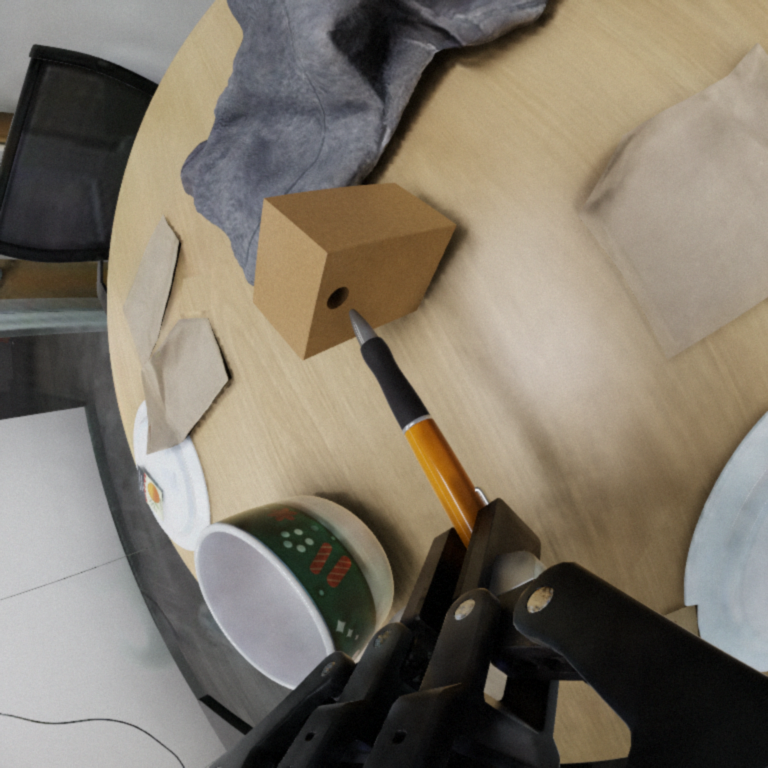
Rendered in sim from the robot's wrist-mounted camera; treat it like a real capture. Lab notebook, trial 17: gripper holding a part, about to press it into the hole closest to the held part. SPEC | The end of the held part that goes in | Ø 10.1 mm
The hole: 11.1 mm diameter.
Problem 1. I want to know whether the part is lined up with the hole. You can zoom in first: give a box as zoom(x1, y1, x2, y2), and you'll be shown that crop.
zoom(300, 250, 460, 410)
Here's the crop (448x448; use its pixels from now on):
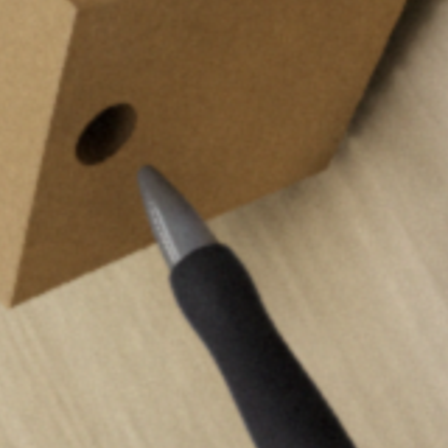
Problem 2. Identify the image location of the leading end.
(144, 170)
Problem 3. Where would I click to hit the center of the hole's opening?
(106, 134)
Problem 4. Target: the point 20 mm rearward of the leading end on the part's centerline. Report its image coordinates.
(207, 279)
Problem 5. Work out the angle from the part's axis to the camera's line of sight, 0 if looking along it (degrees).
55°
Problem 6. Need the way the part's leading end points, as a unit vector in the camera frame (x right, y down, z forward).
[-0.45, -0.80, 0.40]
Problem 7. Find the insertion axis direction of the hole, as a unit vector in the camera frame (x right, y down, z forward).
[-0.66, -0.69, 0.31]
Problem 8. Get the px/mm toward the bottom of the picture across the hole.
7.0
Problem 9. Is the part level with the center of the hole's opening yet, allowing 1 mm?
no
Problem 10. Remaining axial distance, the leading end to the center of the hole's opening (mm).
8.4 mm
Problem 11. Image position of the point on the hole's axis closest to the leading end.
(143, 170)
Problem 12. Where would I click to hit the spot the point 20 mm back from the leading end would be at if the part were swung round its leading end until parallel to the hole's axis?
(239, 263)
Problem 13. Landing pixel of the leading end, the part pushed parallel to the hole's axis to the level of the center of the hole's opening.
(107, 134)
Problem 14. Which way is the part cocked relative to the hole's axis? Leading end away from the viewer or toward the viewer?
away
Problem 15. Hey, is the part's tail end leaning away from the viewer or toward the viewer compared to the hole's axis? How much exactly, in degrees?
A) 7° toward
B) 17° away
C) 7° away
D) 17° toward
A
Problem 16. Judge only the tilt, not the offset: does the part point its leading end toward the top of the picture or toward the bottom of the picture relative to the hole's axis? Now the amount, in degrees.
up, 13°
